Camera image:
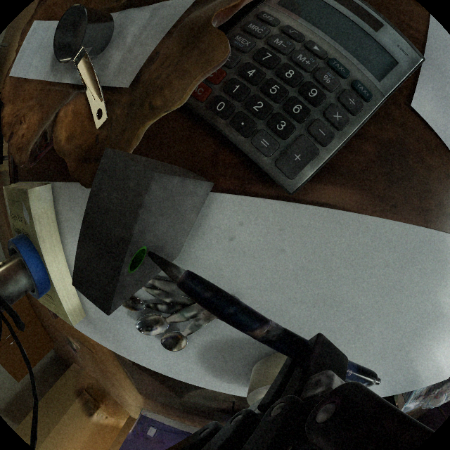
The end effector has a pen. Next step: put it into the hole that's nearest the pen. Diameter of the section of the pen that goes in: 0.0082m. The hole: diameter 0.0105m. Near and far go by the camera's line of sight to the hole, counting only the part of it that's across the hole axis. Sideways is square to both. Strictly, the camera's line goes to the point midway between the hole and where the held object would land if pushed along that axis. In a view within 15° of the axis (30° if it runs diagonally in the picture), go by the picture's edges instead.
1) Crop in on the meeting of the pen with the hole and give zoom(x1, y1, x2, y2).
zoom(110, 190, 240, 320)
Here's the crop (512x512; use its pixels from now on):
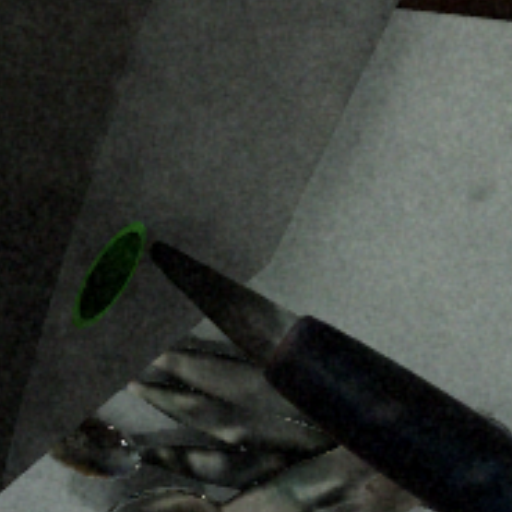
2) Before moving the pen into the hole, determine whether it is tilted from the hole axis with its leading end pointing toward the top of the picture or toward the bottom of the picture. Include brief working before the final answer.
Leading end at (151, 246)
30 mm back along its center line: (396, 423)
If it were straight, that would be at (411, 401)
The difference has a component of 26.5 px toward the bottom of the picture
At about 10.16 px/mm, that's 26.5 / 10.16 = 2.6 mm
Its tail end leans asin(2.6 / 30) = 5° that way, so its leading end points toward the top of the picture
Answer: up
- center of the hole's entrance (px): (110, 276)
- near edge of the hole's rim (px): (94, 267)
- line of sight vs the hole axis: 71 deg
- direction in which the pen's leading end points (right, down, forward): [-0.82, -0.56, 0.05]
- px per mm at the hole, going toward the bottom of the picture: 9.7
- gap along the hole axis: 2.1 mm
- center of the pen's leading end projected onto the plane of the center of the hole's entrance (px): (135, 235)
